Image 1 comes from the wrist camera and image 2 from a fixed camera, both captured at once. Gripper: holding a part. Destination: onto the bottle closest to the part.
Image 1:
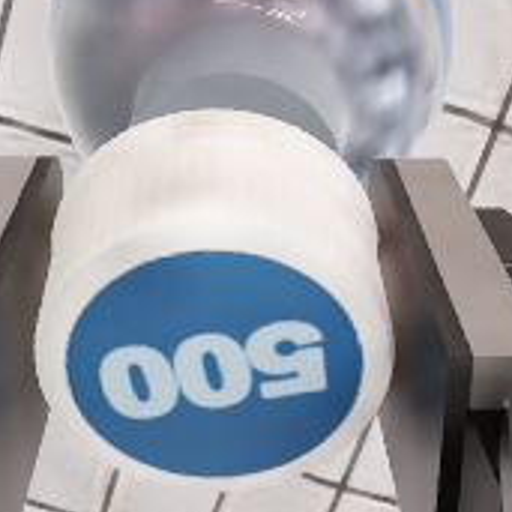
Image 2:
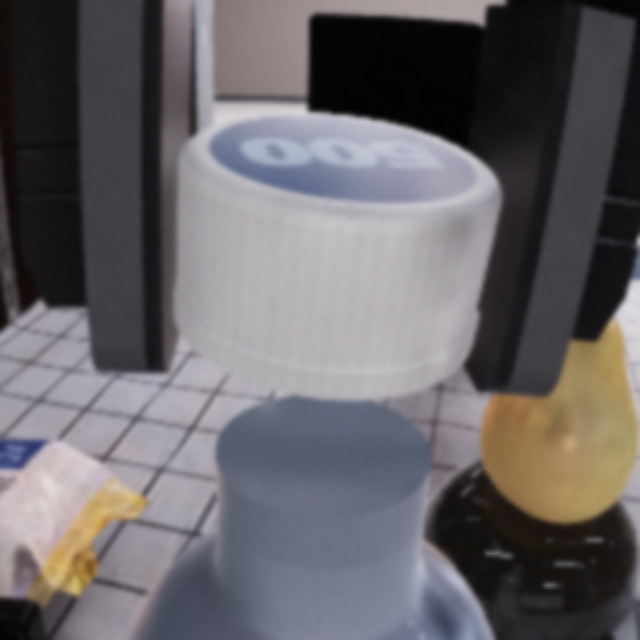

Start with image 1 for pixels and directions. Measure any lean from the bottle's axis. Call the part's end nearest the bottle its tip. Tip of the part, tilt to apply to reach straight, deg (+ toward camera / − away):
-7°
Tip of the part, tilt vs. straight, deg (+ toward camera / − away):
7°
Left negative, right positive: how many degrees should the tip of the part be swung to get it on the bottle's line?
5°
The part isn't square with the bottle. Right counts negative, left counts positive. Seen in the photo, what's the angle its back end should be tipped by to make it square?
5°
